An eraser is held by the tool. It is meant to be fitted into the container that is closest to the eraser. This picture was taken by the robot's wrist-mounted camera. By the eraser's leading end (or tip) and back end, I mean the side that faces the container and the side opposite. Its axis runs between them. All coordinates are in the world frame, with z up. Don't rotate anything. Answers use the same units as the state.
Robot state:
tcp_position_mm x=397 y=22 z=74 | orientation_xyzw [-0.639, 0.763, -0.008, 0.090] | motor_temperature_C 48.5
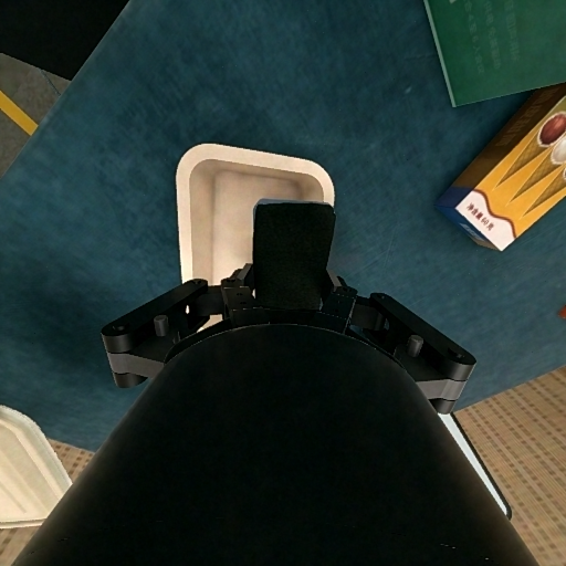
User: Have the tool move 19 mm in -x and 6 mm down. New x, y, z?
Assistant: x=378 y=22 z=68
